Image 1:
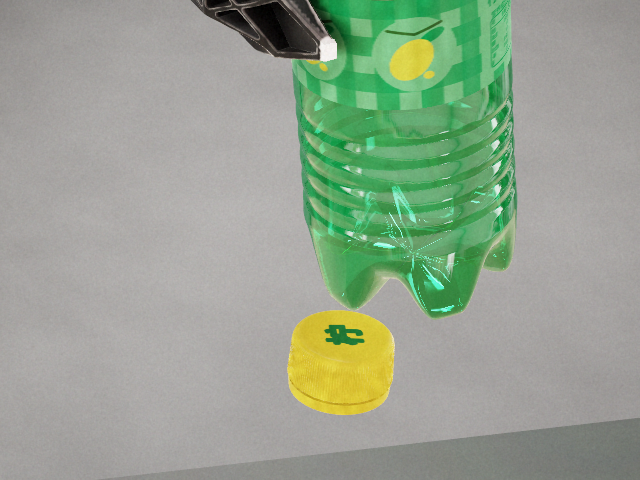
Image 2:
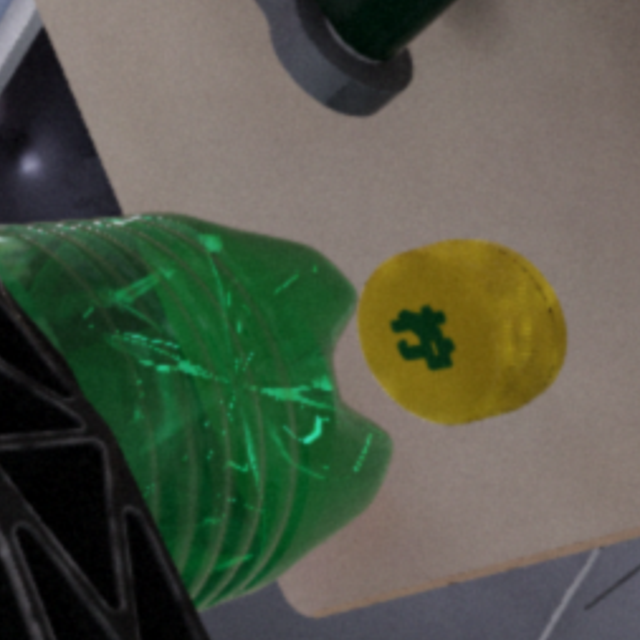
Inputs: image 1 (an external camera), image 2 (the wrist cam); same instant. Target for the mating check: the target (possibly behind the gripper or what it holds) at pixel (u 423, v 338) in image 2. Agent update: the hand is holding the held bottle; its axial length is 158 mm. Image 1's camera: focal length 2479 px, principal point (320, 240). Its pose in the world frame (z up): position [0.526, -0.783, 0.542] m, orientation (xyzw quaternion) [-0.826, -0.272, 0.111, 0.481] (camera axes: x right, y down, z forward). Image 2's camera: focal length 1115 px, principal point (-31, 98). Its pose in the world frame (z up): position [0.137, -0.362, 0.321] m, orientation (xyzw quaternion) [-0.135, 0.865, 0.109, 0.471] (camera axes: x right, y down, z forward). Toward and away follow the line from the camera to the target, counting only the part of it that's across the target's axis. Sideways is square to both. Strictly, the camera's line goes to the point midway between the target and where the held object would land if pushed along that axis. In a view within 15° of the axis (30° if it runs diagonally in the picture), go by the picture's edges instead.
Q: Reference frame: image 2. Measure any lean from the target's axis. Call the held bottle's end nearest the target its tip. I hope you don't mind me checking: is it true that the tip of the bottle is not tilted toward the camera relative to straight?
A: Yes

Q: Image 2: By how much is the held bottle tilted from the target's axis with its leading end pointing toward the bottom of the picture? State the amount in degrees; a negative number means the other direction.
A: 1

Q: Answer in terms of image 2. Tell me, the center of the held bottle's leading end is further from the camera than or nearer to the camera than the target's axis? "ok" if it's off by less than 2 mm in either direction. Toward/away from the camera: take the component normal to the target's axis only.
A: further

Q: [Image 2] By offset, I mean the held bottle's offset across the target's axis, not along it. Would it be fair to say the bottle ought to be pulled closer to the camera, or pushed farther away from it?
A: pulled
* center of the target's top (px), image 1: (344, 334)
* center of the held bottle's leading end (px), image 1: (414, 270)
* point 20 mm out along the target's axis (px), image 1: (350, 274)
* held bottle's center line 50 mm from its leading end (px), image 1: (404, 116)
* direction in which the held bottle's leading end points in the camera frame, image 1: [0.07, 0.83, 0.55]
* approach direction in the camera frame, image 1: [-0.08, 0.86, 0.51]
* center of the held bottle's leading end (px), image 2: (256, 379)
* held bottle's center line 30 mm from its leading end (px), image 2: (137, 406)
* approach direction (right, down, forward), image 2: [0.84, -0.06, 0.53]
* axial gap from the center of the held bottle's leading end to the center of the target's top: 21.7 mm
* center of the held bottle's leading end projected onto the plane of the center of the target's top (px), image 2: (341, 355)
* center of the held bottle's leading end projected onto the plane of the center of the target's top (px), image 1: (407, 335)

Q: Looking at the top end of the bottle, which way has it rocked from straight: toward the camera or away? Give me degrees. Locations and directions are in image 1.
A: Toward the camera, 3°

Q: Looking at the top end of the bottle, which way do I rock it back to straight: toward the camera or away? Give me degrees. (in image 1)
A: Away from the camera, 3°
